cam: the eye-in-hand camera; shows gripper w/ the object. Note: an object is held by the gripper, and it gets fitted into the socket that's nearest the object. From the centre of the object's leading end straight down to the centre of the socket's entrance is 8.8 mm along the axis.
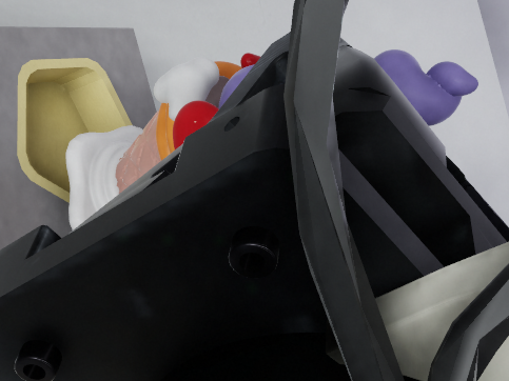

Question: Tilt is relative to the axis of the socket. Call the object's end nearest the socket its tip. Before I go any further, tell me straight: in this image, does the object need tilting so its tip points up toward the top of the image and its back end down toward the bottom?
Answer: Yes

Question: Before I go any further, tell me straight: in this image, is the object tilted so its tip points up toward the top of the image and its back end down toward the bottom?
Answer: No

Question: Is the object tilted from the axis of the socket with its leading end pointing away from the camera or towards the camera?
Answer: Away

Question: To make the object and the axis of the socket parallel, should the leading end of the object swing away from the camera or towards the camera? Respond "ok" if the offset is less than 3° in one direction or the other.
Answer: Towards
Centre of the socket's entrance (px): [79, 131]
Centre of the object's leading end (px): [121, 195]
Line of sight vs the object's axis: 44°
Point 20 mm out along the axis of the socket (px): [129, 112]
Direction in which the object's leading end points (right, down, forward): [-0.74, 0.38, 0.56]
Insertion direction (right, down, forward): [-0.81, 0.30, 0.50]
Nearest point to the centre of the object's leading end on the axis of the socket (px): [100, 123]
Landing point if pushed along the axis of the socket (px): [98, 202]
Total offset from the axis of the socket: 21.5 mm
